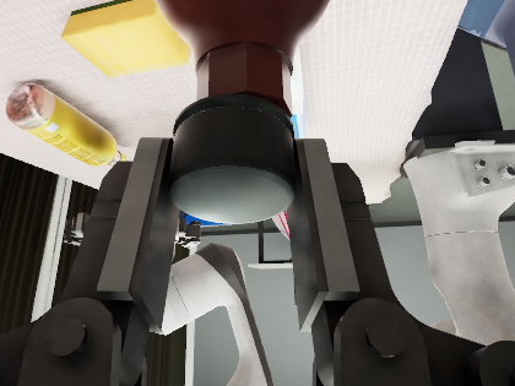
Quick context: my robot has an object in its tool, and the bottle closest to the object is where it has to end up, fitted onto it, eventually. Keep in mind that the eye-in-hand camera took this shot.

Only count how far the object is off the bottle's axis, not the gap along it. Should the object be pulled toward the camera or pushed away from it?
pulled
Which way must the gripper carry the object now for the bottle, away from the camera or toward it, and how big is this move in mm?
Toward the camera, 1.7 mm.
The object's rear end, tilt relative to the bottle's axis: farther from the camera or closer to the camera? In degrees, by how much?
13 degrees closer
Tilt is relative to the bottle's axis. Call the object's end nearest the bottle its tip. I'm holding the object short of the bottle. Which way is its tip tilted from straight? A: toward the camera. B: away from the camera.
B
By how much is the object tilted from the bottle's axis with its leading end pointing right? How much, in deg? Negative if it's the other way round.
1
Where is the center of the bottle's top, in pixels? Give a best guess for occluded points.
(244, 115)
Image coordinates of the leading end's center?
(234, 136)
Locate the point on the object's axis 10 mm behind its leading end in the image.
(233, 170)
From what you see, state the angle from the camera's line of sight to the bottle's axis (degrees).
63
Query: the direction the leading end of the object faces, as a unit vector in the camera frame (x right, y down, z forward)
[0.01, -0.86, 0.51]
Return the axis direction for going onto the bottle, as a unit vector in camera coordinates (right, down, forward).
[-0.01, -0.95, 0.30]
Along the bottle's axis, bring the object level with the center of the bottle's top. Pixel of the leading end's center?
(233, 119)
